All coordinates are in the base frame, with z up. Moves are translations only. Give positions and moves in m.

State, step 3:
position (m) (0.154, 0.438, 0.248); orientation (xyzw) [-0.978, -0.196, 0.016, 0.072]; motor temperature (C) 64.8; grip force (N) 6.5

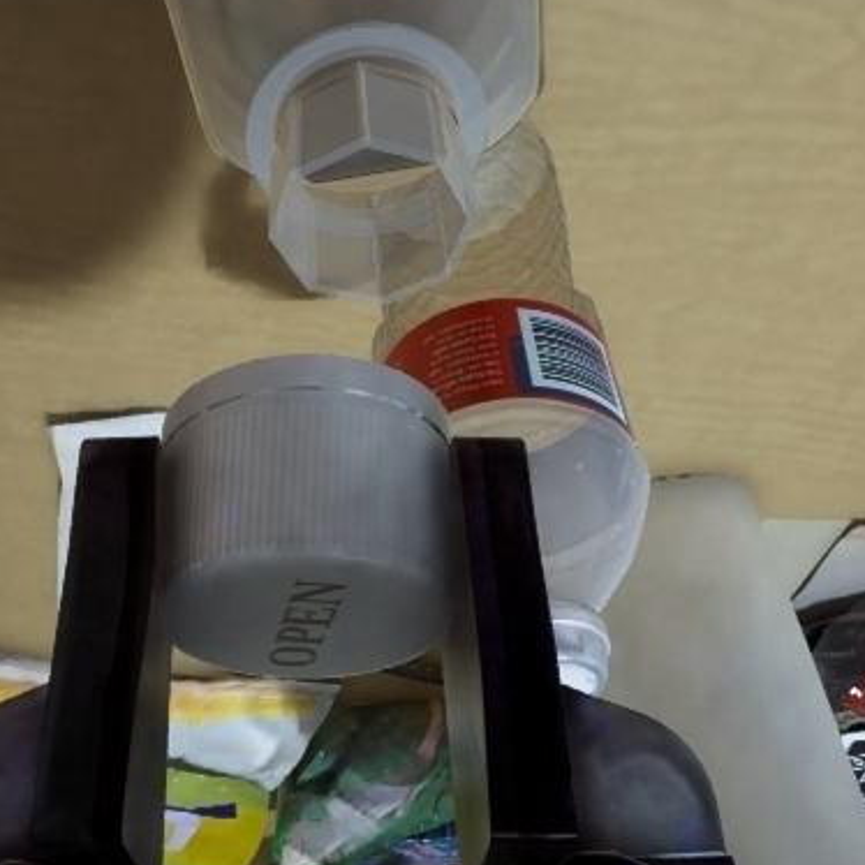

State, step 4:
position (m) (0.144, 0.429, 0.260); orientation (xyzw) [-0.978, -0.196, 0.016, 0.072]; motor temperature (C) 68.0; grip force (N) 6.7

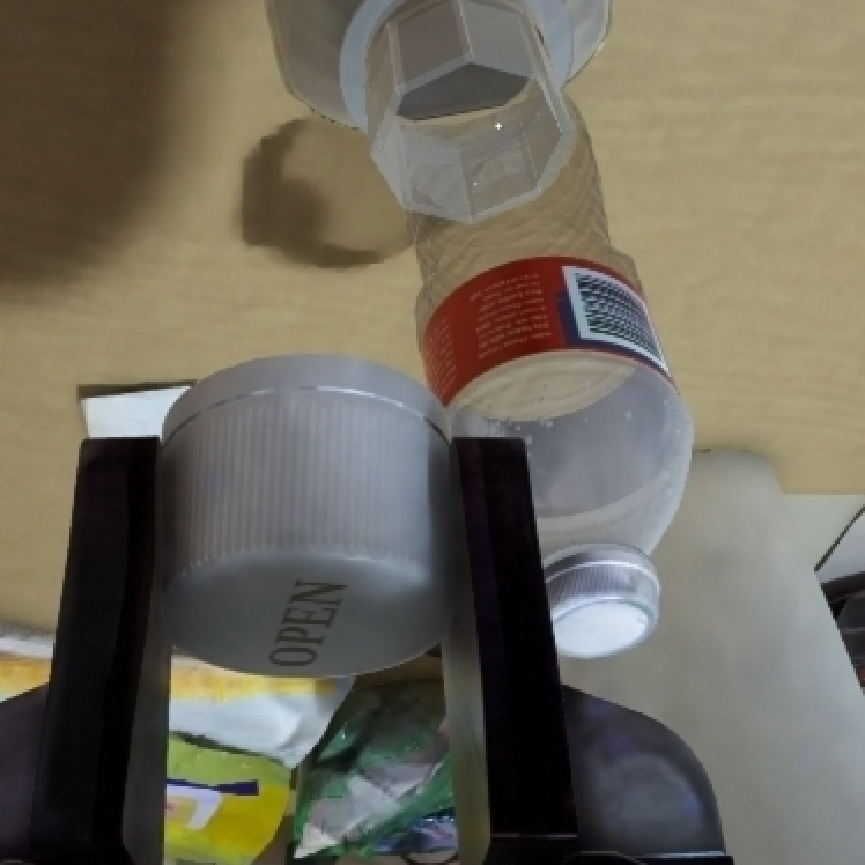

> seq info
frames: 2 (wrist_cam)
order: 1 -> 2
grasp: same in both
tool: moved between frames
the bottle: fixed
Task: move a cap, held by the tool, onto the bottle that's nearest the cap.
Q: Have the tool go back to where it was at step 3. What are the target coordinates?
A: (0.154, 0.438, 0.248)
